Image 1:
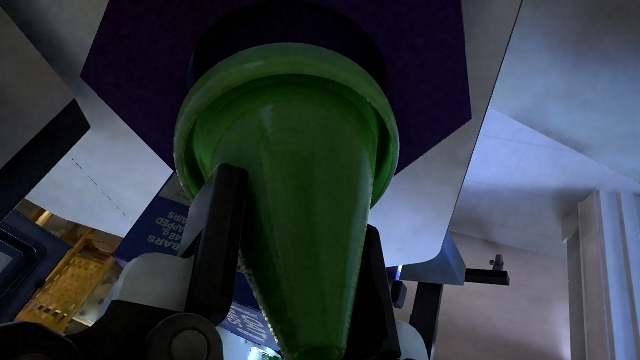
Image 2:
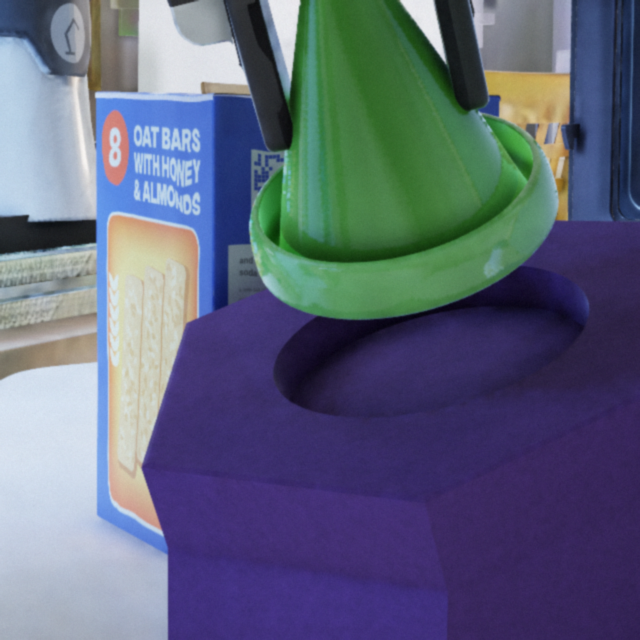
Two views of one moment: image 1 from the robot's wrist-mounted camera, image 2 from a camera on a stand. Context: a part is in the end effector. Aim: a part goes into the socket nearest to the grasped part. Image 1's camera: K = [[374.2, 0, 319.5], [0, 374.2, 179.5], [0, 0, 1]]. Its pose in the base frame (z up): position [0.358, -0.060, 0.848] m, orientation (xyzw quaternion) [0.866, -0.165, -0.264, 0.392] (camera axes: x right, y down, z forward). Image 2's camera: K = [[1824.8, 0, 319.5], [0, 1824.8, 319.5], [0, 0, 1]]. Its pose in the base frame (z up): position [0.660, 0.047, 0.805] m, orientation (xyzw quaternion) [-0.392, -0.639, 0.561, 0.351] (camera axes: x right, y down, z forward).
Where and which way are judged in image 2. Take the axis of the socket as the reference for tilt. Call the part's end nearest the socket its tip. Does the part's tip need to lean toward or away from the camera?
It needs to lean toward the camera.

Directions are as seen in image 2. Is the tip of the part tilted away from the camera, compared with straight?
Yes

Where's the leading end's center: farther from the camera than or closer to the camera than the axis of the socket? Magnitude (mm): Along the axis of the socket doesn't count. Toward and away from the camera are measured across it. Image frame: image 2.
closer, 1 mm
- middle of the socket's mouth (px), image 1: (290, 100)
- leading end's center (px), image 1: (288, 145)
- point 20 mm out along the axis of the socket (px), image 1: (289, 134)
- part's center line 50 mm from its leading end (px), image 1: (305, 269)
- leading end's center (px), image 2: (407, 231)
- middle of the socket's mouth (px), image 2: (429, 336)
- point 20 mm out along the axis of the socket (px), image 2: (410, 259)
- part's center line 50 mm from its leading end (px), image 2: (355, 37)
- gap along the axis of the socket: 27 mm
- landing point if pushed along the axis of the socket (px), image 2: (433, 336)
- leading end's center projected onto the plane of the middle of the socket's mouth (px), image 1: (289, 97)
